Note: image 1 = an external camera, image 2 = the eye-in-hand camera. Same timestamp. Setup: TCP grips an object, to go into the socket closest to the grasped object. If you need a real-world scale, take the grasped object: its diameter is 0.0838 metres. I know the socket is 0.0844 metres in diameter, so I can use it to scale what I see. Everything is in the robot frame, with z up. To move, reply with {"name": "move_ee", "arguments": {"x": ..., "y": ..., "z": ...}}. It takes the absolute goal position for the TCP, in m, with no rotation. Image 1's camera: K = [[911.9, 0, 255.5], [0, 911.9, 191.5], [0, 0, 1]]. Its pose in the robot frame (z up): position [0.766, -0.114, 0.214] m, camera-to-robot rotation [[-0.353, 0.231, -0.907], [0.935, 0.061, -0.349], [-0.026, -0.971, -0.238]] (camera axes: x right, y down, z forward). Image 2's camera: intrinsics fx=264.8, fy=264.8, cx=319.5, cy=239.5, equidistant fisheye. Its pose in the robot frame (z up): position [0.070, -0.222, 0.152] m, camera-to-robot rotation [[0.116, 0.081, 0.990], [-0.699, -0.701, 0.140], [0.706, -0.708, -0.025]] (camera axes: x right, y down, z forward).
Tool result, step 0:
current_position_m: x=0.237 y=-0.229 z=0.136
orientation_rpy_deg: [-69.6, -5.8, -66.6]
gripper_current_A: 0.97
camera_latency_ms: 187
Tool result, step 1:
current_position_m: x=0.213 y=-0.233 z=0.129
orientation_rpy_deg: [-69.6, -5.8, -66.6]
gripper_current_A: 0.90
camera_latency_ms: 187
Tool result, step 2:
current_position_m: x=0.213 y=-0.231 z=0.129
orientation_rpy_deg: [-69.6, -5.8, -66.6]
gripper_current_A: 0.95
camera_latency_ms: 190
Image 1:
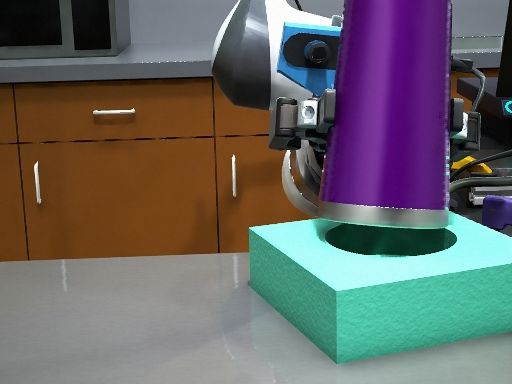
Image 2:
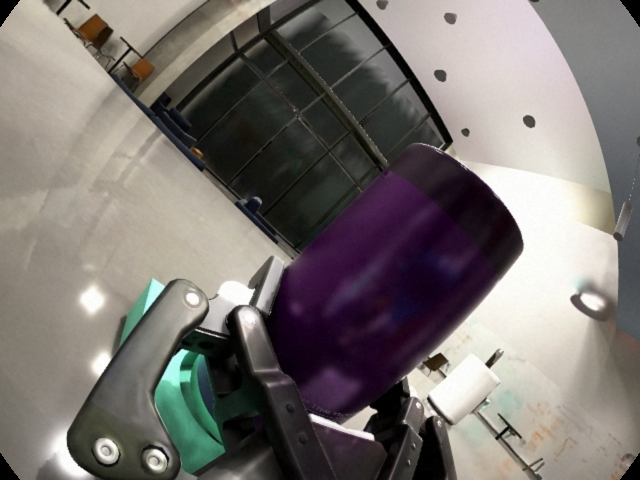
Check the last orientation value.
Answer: [-69.6, -5.8, -66.6]

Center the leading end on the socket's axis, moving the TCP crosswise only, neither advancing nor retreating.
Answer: {"name": "move_ee", "arguments": {"x": 0.214, "y": -0.225, "z": 0.129}}

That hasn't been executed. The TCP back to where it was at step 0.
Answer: {"name": "move_ee", "arguments": {"x": 0.237, "y": -0.229, "z": 0.136}}
